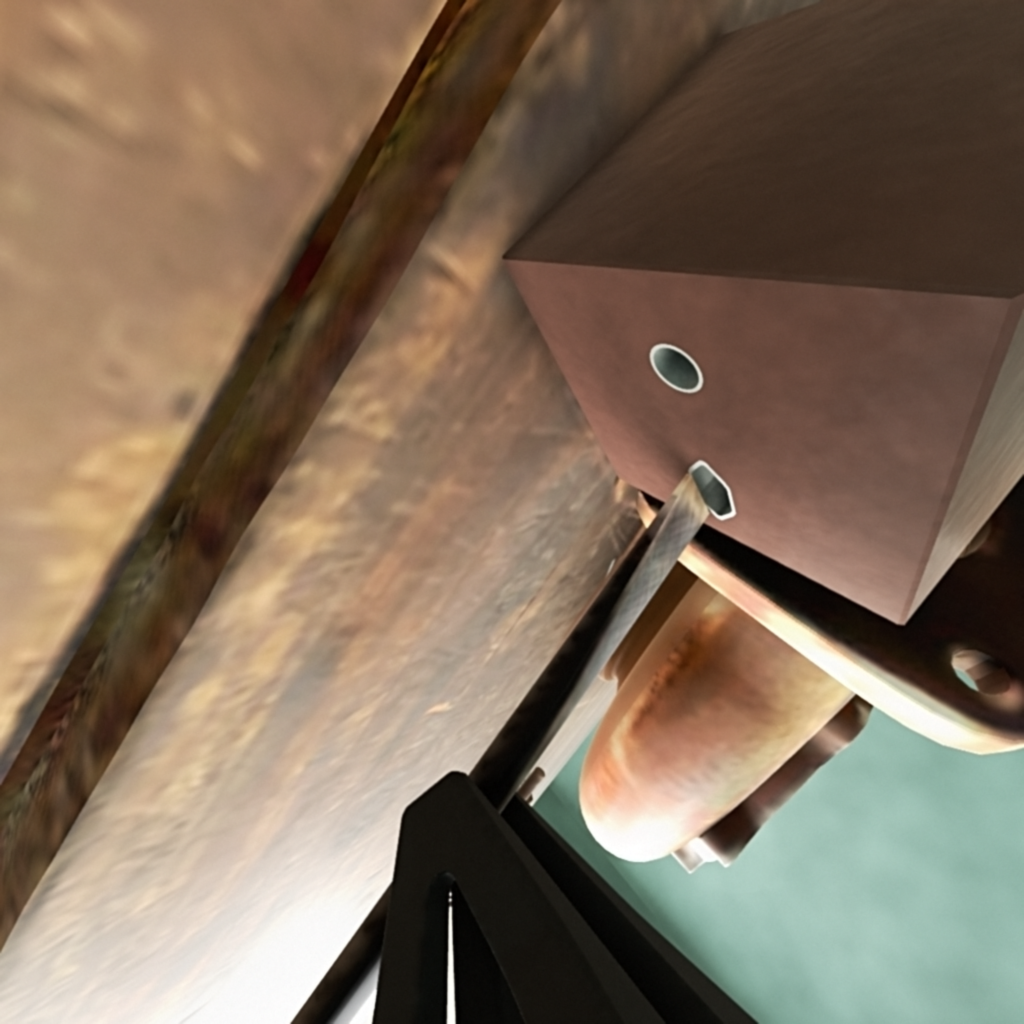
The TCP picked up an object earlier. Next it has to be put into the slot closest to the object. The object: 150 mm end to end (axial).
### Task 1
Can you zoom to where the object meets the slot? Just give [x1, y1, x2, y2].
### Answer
[540, 400, 820, 680]
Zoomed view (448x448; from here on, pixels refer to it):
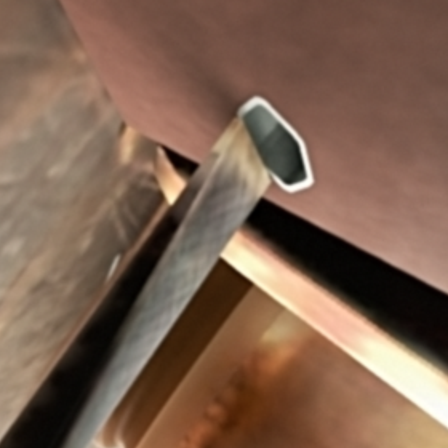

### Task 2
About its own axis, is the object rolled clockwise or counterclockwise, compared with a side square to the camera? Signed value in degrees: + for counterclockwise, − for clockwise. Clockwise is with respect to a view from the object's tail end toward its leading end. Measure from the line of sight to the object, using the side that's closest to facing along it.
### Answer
28

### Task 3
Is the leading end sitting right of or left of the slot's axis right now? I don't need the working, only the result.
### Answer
left

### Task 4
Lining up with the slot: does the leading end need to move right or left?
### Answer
right

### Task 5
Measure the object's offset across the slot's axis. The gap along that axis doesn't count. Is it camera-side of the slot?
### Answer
No.

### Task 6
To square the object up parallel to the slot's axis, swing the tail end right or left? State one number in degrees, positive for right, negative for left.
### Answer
-5

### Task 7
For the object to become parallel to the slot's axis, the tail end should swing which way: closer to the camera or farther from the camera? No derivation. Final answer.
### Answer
closer

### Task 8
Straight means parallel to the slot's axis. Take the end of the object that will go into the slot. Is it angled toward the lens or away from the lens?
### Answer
Toward the lens
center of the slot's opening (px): (275, 147)
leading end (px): (254, 151)
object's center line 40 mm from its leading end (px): (78, 396)
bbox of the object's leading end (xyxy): [232, 115, 273, 182]
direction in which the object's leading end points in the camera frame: [0.60, -0.79, 0.09]

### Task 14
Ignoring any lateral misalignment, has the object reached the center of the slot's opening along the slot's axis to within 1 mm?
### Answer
yes
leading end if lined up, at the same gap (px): (270, 152)
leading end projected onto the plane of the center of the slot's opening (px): (258, 146)
